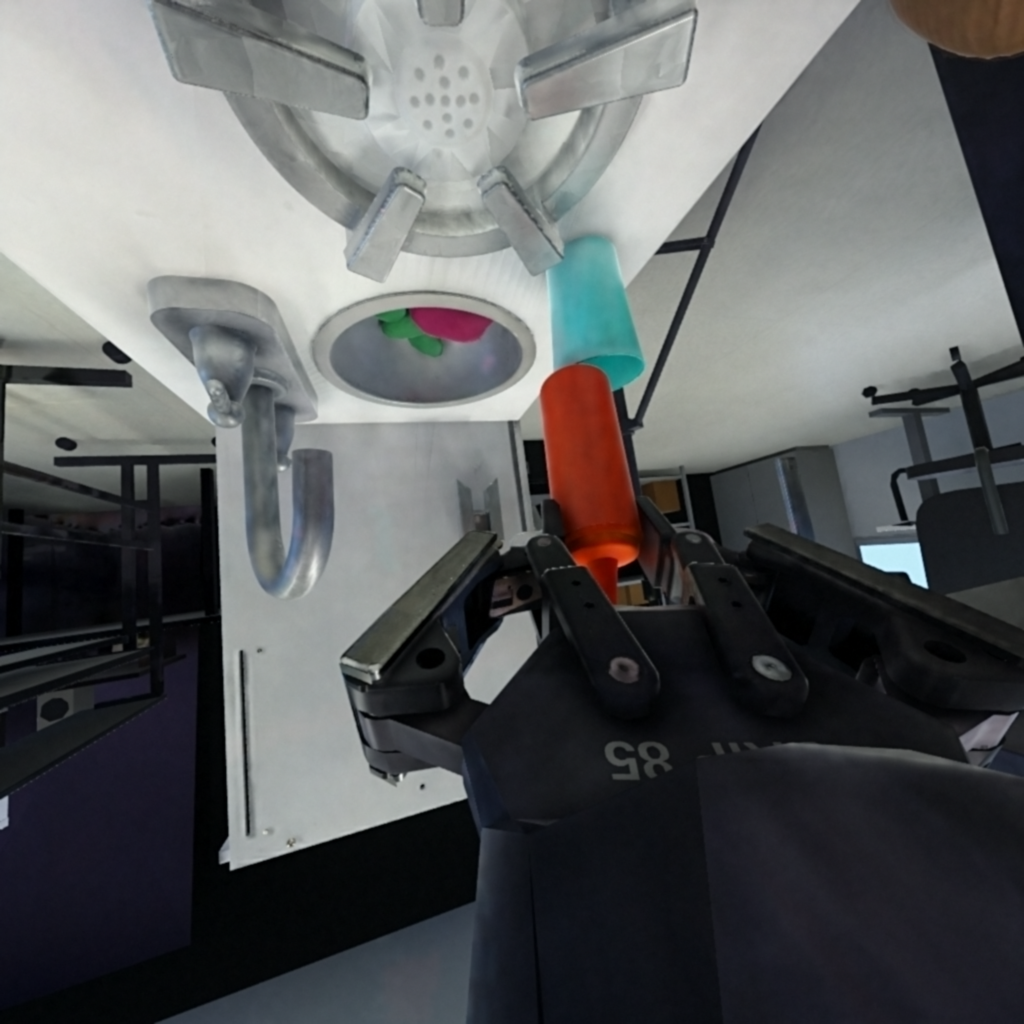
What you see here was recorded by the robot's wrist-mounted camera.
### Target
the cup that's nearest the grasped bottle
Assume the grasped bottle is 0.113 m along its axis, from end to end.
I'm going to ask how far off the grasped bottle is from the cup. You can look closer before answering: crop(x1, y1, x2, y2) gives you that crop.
crop(410, 300, 780, 670)
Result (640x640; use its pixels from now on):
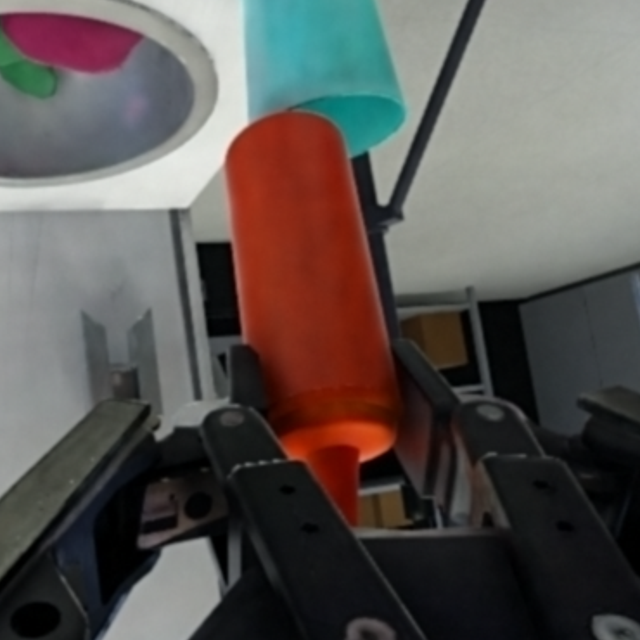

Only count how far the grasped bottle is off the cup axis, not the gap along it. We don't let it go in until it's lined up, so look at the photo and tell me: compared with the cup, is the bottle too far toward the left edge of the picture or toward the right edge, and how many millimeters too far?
Toward the left edge, 13.3 mm

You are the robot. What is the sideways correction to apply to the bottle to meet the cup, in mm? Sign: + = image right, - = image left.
+13.3 mm

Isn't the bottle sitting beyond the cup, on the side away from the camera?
No

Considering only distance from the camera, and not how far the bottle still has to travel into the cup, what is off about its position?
It is too close to the camera

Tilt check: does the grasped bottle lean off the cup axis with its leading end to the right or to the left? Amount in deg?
1 deg left

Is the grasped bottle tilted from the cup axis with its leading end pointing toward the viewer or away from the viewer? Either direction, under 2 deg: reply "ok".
away

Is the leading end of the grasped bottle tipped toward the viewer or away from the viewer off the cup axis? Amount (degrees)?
23 deg away

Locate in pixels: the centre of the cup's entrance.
[326, 134]

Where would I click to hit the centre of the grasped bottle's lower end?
[283, 157]

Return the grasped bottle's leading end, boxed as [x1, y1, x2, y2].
[223, 108, 345, 198]

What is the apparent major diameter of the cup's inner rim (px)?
155

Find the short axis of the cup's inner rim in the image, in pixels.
61

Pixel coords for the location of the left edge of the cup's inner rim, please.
[252, 150]

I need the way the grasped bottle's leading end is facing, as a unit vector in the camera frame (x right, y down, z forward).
[-0.04, -0.88, 0.48]

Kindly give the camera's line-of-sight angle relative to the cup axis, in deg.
67

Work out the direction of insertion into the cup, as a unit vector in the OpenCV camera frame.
[-0.12, -0.99, 0.11]

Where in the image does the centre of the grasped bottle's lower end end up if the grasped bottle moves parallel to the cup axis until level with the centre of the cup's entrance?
[279, 126]

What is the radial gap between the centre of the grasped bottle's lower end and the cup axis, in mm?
18.7
